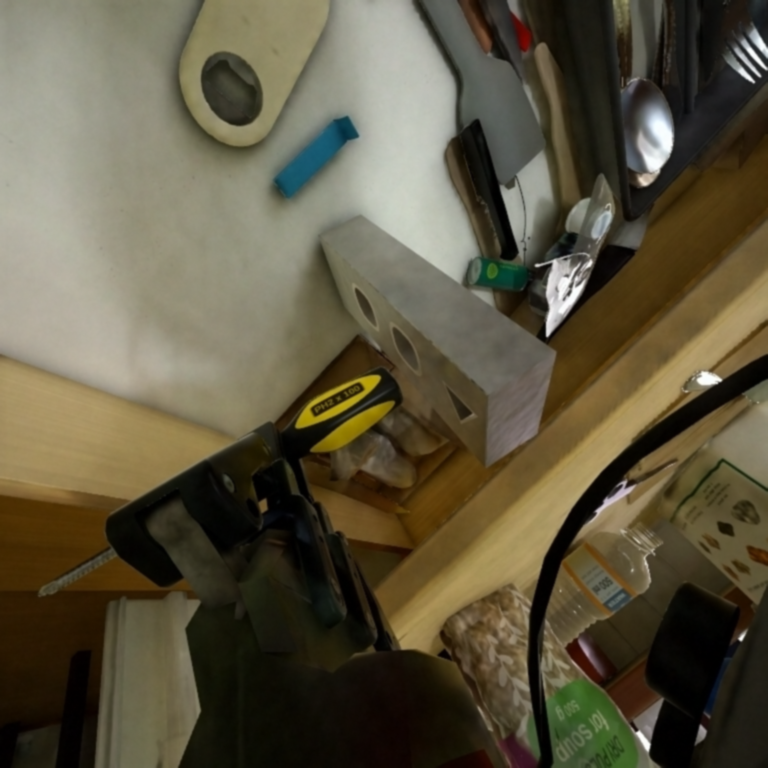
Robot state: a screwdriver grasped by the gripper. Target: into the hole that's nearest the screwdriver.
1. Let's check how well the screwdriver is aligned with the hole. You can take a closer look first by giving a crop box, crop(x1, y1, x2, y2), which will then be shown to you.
crop(250, 240, 520, 510)
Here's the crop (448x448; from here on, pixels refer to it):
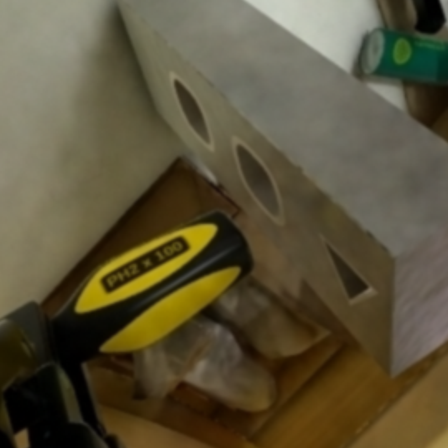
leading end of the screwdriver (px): [241, 236]
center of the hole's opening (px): [257, 181]
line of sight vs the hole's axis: 74°
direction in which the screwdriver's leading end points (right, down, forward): [0.85, -0.50, 0.16]
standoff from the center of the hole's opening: 17.3 mm
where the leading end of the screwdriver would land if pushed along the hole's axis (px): [283, 211]
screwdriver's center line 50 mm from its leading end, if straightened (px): [111, 312]
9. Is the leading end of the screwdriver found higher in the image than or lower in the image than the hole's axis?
lower
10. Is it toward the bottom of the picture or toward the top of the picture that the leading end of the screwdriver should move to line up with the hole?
up
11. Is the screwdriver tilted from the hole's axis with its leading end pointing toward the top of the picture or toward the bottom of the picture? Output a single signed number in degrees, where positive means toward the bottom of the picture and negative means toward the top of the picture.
0
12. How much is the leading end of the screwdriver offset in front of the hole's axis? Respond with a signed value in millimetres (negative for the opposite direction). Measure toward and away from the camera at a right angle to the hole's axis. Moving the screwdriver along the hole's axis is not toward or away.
9.3
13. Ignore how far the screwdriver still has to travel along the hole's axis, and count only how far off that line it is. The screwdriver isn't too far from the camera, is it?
No, it isn't.
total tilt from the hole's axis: 1°
